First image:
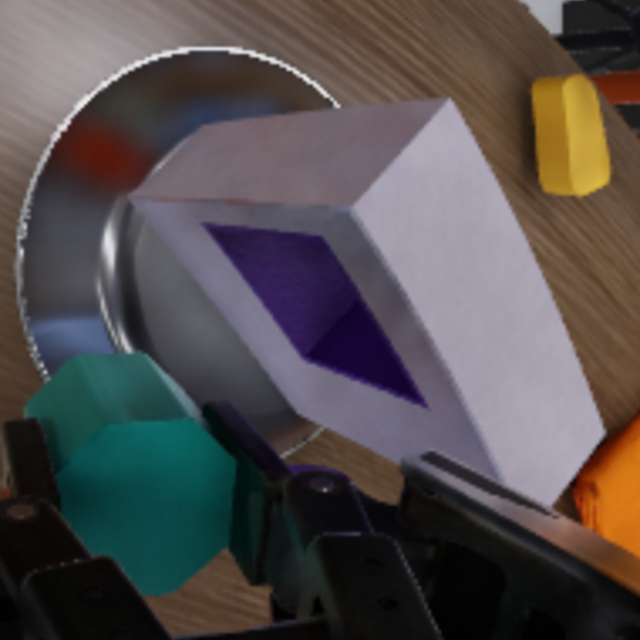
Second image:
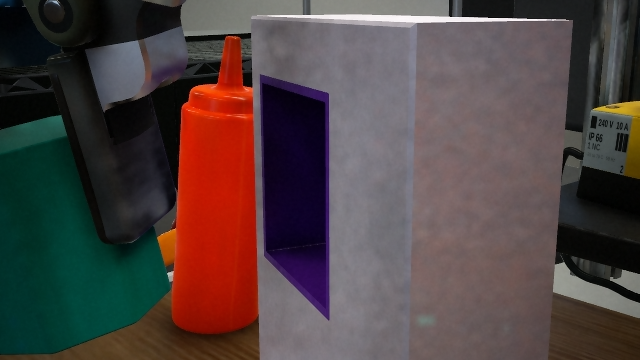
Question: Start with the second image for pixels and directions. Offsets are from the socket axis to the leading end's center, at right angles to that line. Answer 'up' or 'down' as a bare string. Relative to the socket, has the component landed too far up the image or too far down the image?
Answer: up
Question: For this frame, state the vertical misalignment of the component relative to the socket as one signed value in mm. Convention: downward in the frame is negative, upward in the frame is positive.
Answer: +1 mm
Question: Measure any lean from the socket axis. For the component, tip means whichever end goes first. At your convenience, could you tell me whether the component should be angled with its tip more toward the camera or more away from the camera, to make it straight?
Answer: Toward
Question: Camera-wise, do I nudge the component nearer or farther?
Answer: nearer
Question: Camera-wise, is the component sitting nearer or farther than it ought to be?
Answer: farther
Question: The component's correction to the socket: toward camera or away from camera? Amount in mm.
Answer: Toward camera, 5 mm.
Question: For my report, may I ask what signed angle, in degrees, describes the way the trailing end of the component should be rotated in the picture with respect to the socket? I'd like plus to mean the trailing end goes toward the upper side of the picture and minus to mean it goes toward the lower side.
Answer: +12°
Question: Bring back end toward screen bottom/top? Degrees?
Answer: Toward screen top, 12°
